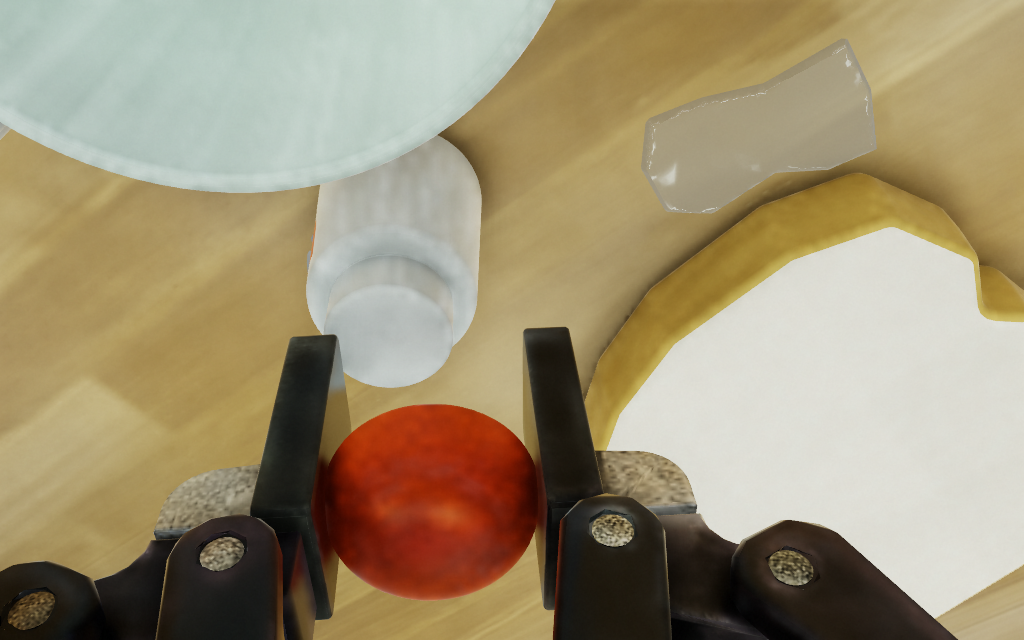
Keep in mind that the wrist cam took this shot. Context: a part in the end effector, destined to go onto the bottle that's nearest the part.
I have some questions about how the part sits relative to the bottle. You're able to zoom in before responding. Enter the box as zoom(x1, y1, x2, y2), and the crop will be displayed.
zoom(160, 200, 600, 640)
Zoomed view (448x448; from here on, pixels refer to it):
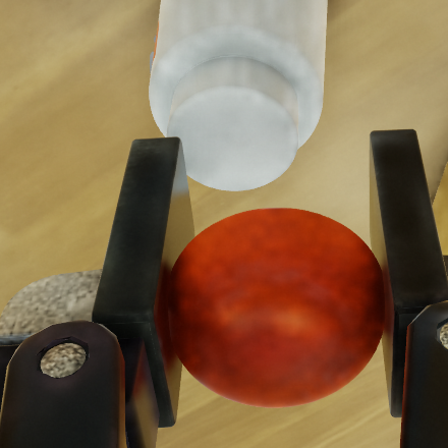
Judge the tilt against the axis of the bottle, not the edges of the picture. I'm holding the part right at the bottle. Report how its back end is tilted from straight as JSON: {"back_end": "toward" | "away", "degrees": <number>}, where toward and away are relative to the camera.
{"back_end": "toward", "degrees": 6}
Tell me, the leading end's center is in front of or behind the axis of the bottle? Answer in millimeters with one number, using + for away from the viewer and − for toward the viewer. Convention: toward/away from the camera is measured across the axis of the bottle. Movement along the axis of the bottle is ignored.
0.1
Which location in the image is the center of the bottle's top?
(232, 143)
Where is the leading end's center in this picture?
(277, 293)
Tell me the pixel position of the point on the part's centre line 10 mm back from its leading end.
(276, 344)
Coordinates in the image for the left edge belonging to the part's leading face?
(168, 289)
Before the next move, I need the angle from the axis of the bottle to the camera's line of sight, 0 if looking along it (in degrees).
38 deg
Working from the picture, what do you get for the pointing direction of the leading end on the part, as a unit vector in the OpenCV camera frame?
[-0.07, -0.50, 0.86]
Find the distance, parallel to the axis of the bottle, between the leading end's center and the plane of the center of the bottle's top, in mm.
33.2 mm
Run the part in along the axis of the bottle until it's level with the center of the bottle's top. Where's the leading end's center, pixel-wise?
(280, 146)
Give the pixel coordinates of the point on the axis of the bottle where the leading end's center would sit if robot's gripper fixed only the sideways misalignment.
(219, 290)
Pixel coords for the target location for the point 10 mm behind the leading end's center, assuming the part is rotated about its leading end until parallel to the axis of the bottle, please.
(276, 350)
